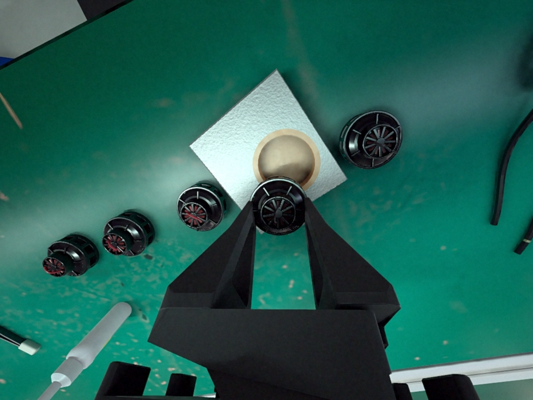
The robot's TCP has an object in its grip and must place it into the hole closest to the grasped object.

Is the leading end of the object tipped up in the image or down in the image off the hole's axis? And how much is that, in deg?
4° down
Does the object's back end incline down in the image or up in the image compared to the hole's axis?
up
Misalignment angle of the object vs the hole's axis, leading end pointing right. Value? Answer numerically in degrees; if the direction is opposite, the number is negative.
0
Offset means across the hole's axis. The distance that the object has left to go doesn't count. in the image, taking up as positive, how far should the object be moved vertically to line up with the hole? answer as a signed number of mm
+26.4 mm
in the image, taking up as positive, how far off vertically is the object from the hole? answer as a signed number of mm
-26.4 mm
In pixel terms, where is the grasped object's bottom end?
(278, 202)
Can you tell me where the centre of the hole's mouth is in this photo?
(286, 164)
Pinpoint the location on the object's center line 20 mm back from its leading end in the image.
(278, 210)
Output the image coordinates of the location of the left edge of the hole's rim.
(257, 164)
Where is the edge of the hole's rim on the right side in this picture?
(315, 164)
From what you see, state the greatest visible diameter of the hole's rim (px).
58
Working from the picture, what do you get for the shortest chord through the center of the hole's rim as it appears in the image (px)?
56
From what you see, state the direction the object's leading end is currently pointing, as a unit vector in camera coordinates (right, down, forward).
[0.07, -0.25, 0.96]
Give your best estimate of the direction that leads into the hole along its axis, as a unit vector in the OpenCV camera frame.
[0.07, -0.33, 0.94]
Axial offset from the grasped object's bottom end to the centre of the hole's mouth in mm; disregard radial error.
Unclear from nearly end-on: probably 0 to 14 mm. A side view would settle it.
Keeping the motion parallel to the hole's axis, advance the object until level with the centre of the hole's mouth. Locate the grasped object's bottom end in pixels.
(279, 200)
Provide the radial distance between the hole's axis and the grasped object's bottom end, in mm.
26.7
